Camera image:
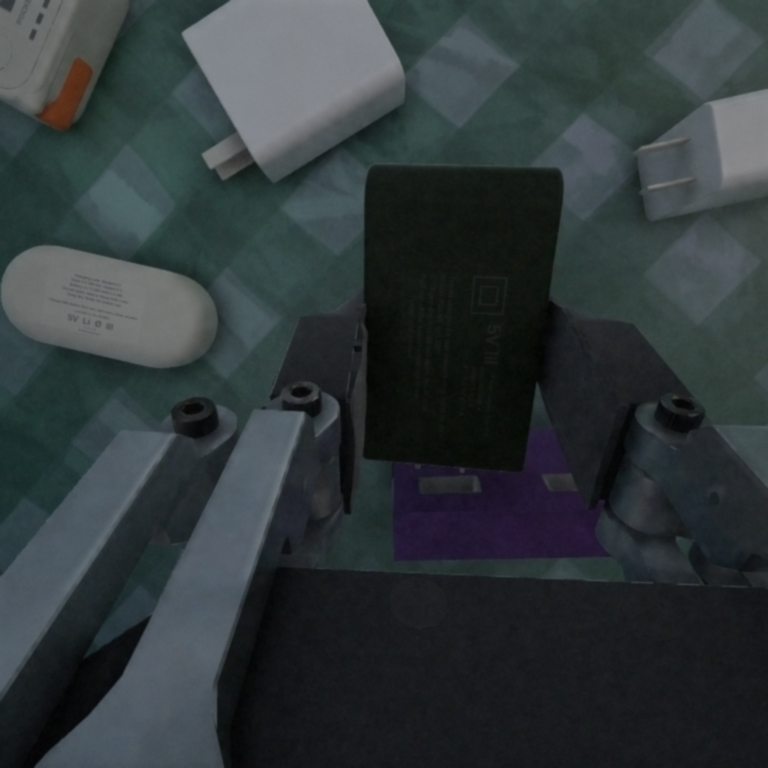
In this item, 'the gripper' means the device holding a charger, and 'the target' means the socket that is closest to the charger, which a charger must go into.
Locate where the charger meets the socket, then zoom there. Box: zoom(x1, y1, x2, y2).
zoom(280, 300, 530, 550)
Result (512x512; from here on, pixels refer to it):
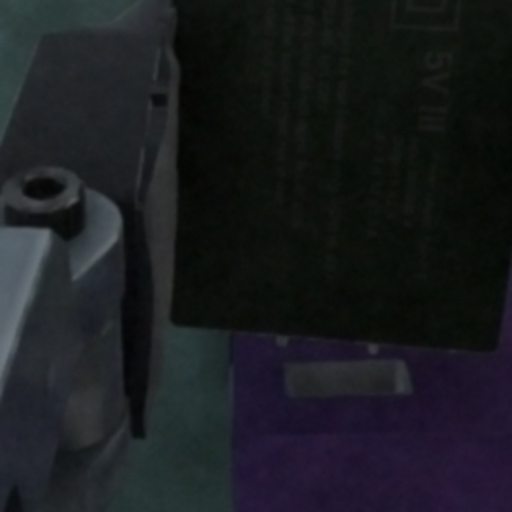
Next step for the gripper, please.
Swing the charger's back end 3.3° left, pivoting on its leading end. Twist it 6.5° counterclockwise, as seen from its back end. Shift the charger 3 mm right and 3 mm farther from the camera. Then slide it straight in.
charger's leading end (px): (327, 340)
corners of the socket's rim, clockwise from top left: (290, 363), (396, 361), (405, 392), (293, 394)
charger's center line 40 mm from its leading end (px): (347, 67)
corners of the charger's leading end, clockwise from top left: (279, 324), (377, 333), (378, 356), (276, 347)
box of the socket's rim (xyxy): [290, 361, 405, 394]
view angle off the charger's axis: 59.1°
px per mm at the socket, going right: 6.9
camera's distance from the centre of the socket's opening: 15.6 cm
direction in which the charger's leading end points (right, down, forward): [-0.02, 0.93, 0.38]
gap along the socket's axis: 8 mm
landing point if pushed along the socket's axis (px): (327, 387)
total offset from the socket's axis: 4 mm
